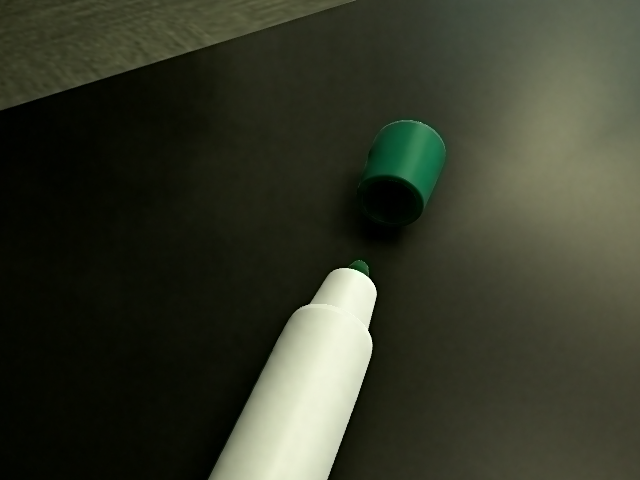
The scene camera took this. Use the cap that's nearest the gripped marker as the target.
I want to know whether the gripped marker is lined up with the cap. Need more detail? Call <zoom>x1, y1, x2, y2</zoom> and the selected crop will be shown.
<zoom>220, 100, 580, 460</zoom>
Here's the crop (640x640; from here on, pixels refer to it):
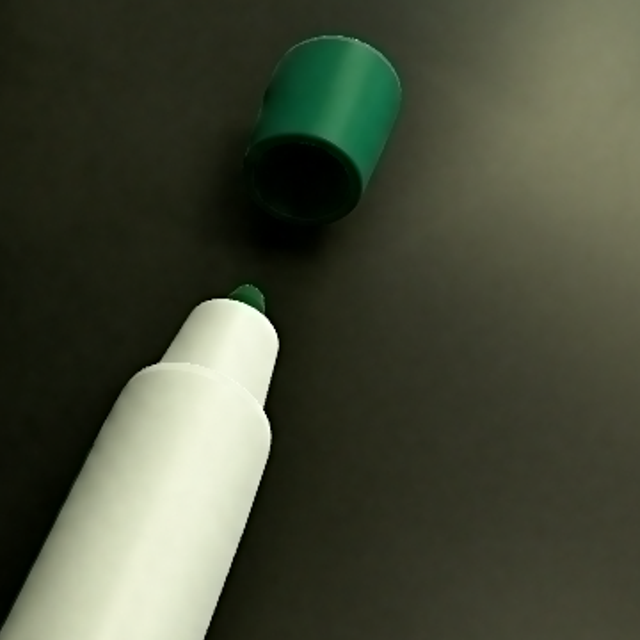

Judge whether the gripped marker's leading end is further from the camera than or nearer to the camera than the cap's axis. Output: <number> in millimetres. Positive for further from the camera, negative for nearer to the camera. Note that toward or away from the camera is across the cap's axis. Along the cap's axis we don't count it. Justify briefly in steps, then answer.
Leading end at [250, 294], cap at [301, 182]
Gap along the axis ≈ 23.9 mm
Pushed straight in, it lands at [301, 173]
Its miss has a component of 8.2 px nearer to the camera
Scale that way ≈ 5.65 px/mm
Offset = 8.2 / 5.65 = 1.5 mm
=> -1.5

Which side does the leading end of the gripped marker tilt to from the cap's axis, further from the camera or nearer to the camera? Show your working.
If it were straight, the gripped marker would be seen about 47° from end-on
It's seen about 45° from end-on
Its tail end leans 47 - 45 = 2° nearer to the camera, so its leading end points further from the camera
=> further
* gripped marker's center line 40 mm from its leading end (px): [137, 555]
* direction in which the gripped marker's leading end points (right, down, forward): [0.32, -0.62, 0.72]
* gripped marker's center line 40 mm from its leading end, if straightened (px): [136, 564]
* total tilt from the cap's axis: 2°
